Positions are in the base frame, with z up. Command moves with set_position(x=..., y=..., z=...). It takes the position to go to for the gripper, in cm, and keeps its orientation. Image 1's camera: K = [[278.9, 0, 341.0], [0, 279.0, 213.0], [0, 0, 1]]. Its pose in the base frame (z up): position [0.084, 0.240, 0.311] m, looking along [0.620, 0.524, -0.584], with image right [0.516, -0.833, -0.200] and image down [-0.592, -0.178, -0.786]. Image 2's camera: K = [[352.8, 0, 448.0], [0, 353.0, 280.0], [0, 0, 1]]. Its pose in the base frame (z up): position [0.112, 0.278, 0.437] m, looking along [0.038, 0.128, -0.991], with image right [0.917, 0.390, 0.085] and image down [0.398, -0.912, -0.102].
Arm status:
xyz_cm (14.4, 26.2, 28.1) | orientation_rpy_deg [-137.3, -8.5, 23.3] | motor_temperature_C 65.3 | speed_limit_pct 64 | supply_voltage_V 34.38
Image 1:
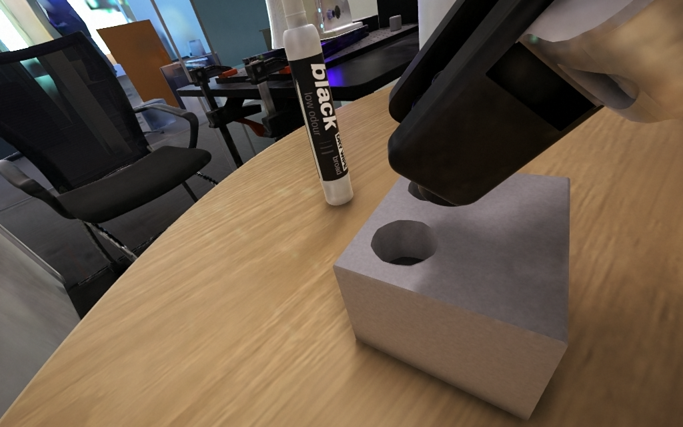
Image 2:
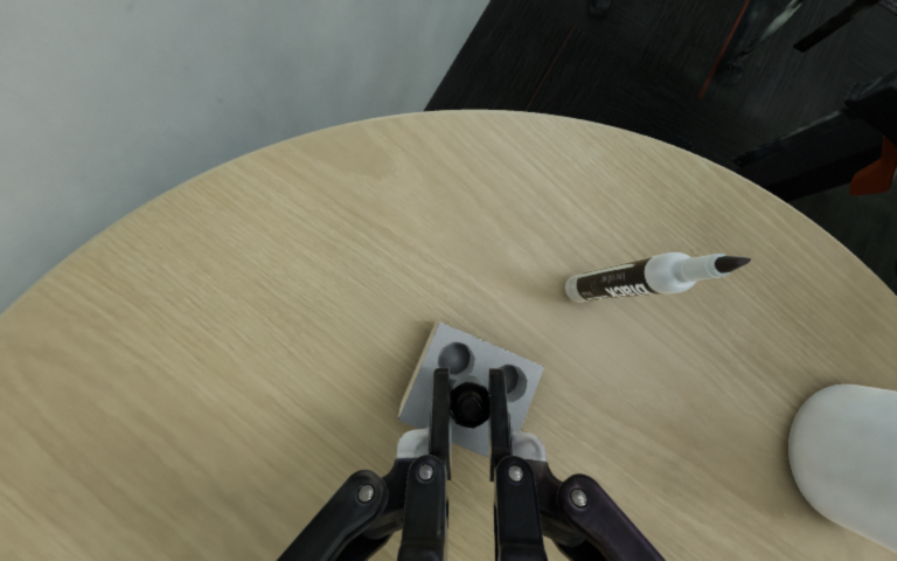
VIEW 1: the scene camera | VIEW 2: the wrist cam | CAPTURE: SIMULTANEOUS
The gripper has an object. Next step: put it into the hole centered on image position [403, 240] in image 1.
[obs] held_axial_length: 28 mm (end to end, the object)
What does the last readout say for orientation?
[-137.3, -8.5, 23.3]
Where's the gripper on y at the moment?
26.2 cm
